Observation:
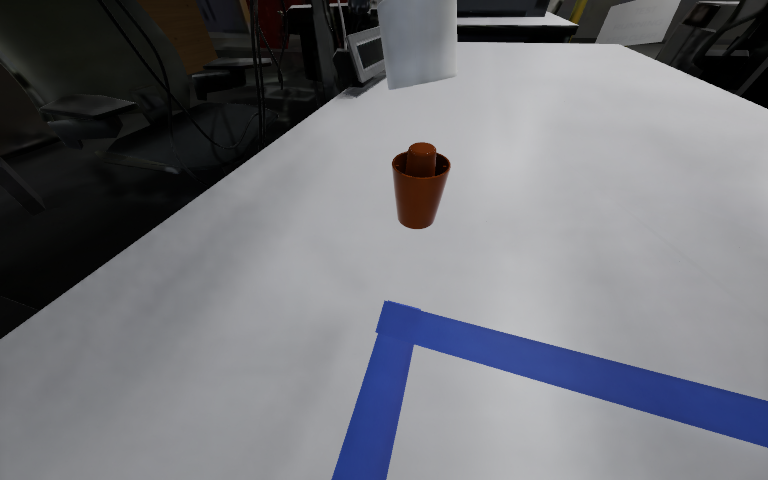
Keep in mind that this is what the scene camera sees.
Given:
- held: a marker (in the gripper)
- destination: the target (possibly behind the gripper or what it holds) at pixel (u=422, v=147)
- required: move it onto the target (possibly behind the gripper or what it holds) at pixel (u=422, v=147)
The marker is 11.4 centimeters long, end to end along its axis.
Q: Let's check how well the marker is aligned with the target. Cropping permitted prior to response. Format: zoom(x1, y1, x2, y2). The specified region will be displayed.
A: zoom(340, 0, 570, 230)
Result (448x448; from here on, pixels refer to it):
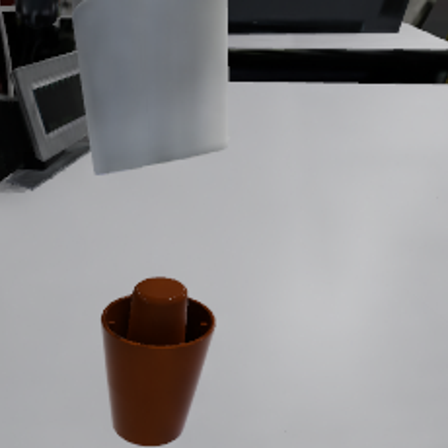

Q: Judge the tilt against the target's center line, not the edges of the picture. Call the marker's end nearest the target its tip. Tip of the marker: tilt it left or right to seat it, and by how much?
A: Left by 10°

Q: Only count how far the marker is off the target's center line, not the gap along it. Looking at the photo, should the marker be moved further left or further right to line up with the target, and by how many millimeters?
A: Further right, 1.7 mm

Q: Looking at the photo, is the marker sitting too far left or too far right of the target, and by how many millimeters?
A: Too far left, 1.7 mm

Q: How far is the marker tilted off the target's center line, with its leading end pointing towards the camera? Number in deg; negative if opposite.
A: +11

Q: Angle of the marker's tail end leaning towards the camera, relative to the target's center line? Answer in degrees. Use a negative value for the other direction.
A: -11
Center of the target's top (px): (160, 287)
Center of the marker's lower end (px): (159, 162)
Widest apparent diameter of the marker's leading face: 136 px
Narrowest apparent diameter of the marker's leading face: 4 px
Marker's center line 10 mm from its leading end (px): (152, 66)
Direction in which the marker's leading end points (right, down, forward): [0.17, 0.83, 0.54]
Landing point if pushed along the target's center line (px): (150, 287)
